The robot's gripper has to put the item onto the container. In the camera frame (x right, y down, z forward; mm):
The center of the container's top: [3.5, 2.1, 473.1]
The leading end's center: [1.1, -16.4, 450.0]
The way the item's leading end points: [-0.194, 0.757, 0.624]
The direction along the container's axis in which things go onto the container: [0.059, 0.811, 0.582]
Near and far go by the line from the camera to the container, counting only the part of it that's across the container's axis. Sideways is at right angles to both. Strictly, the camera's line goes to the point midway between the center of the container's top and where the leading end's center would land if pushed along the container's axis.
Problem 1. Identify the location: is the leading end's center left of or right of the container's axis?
Left

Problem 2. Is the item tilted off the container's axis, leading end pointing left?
Yes

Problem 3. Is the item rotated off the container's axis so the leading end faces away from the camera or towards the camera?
Away

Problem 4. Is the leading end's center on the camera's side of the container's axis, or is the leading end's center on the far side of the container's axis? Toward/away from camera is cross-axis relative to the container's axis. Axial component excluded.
Camera's side
